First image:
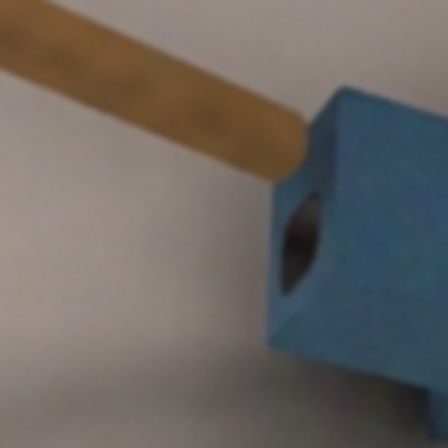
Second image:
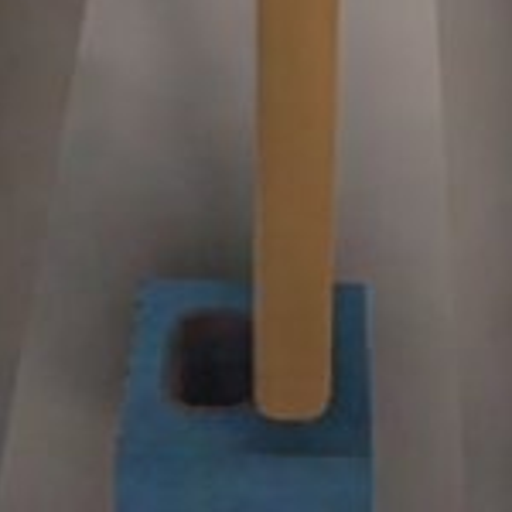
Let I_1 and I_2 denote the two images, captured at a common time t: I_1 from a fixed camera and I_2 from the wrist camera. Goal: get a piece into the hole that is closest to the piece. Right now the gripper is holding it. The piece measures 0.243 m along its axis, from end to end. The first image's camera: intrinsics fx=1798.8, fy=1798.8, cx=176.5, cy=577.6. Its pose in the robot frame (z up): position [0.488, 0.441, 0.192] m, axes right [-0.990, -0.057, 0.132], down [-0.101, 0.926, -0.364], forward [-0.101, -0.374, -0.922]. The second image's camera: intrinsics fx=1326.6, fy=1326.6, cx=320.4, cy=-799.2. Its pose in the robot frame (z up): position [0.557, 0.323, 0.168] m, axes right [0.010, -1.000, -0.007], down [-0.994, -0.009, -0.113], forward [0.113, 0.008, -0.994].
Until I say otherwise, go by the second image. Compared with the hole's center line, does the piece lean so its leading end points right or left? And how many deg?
0°
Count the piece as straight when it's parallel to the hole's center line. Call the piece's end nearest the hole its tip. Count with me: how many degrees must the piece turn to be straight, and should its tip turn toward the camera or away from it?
9 degrees, toward the camera.
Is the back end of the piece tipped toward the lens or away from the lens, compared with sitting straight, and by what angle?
Toward the lens, 9°
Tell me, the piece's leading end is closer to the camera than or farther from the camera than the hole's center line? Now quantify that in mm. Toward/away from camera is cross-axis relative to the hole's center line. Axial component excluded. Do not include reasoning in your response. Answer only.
5.6 mm closer
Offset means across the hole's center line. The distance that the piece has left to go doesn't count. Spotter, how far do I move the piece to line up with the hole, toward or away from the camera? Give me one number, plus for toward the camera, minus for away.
-5.6 mm
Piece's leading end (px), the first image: [293, 151]
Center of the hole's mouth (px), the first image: [299, 244]
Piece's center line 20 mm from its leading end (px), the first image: [131, 81]
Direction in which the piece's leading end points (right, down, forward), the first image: [0.85, 0.25, 0.46]
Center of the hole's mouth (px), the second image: [215, 359]
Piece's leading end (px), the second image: [292, 382]
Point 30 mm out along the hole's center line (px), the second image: [214, 83]
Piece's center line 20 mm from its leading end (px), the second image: [294, 226]
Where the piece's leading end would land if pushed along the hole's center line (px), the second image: [292, 415]
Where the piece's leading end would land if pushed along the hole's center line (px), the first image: [322, 160]
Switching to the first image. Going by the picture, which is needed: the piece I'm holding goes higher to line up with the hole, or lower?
lower
